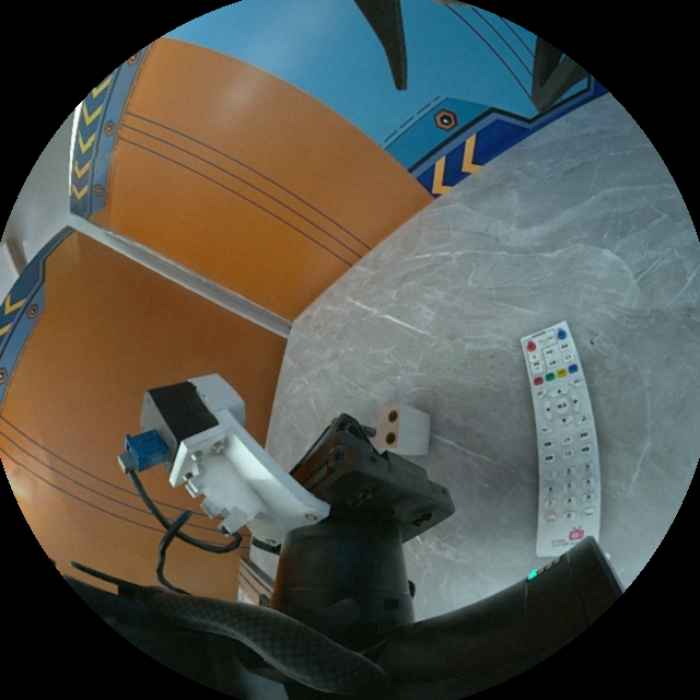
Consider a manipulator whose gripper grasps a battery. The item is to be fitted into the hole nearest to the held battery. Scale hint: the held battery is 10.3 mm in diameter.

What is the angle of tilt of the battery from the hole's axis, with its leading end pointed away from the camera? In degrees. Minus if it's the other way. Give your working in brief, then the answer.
Leading end at (372, 432)
30 mm back along its center line: (347, 426)
If it were straight, that would be at (346, 425)
The difference has a component of 1.5 px towards the camera
At about 0.73 px/mm, that's 1.5 / 0.73 = 2.1 mm
Its back end leans asin(2.1 / 30) = 4° that way, so its leading end points away from the camera
Final answer: 4
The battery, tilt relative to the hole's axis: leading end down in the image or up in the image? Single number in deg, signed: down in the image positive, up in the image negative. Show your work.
Leading end at (372, 432)
30 mm back along its center line: (347, 426)
If it were straight, that would be at (346, 425)
The difference has a component of 1.5 px down in the image
At about 1.23 px/mm, that's 1.5 / 1.23 = 1.2 mm
Its back end leans asin(1.2 / 30) = 2° that way, so its leading end points up in the image
Final answer: -2
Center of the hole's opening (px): (390, 438)
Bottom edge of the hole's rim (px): (388, 443)
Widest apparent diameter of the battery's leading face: 12 px
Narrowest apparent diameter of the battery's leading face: 8 px
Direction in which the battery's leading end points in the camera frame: [0.73, 0.37, 0.57]
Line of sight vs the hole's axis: 44 degrees
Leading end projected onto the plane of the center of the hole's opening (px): (390, 437)
